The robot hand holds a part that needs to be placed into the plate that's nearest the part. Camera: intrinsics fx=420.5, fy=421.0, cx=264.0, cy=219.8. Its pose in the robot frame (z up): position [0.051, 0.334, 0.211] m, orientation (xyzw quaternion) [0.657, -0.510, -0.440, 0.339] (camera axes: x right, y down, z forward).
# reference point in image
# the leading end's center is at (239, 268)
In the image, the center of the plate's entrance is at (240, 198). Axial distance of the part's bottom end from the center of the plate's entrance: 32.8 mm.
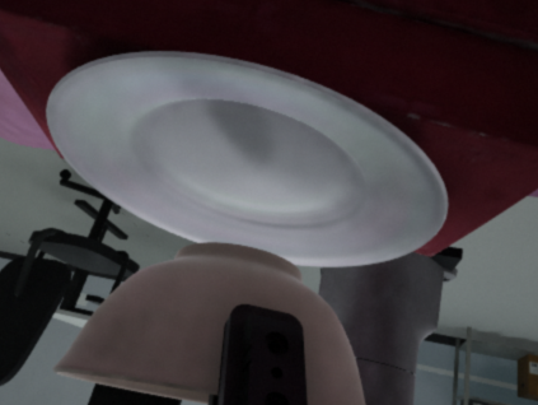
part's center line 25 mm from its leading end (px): (228, 324)
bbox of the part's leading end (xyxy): [176, 241, 302, 288]
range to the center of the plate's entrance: 19.9 cm
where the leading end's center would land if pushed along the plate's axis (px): (256, 203)

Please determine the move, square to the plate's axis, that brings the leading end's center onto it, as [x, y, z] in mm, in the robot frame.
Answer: [0.9, 7.8, 0.0]

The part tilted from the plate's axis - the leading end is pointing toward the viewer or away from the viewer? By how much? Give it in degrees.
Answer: 3° away

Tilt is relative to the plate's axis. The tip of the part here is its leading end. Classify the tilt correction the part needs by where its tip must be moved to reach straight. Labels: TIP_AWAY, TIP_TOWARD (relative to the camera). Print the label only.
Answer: TIP_TOWARD

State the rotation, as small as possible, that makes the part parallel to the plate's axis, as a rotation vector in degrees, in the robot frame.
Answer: [-4, -3, 0]

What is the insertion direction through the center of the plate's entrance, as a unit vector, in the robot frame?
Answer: [0.00, 0.00, -1.00]

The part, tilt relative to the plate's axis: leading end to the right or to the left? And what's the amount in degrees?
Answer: 4° left
